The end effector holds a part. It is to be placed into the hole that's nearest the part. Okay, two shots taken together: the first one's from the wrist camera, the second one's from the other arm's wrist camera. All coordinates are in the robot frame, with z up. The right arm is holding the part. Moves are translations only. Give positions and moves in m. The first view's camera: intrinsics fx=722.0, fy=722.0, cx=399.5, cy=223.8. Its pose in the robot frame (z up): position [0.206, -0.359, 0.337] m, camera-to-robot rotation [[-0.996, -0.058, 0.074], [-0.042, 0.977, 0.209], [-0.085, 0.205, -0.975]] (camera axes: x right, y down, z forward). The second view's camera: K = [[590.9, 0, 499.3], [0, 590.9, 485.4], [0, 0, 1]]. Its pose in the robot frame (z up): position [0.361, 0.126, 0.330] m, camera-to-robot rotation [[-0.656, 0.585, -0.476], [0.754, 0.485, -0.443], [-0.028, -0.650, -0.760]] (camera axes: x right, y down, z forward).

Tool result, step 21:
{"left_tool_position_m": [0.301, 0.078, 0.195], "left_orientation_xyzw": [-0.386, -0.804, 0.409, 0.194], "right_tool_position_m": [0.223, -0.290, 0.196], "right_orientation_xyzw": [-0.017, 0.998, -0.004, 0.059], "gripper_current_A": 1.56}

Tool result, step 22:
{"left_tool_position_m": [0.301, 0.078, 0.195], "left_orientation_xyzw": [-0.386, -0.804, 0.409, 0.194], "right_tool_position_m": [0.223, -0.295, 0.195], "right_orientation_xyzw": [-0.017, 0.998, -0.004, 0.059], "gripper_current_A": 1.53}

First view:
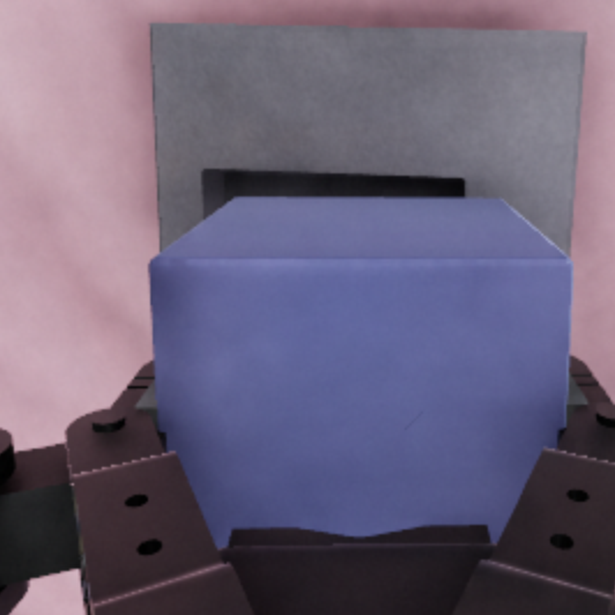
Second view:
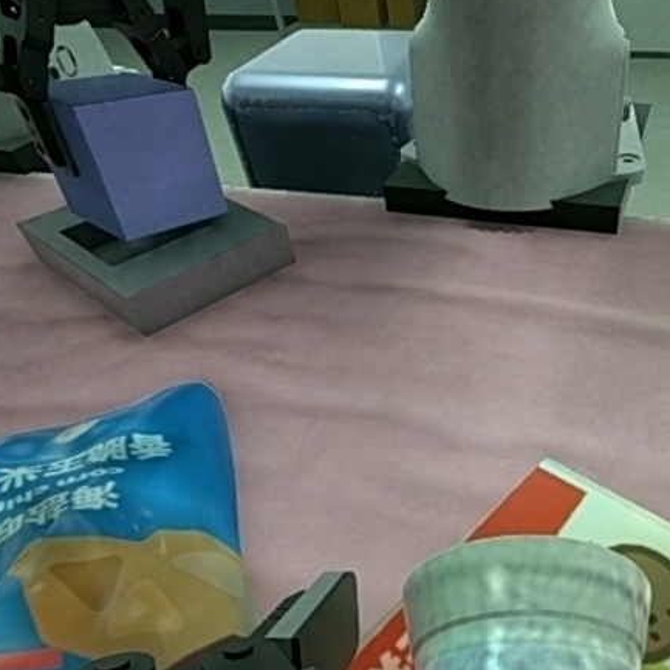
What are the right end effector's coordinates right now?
[0.223, -0.295, 0.195]
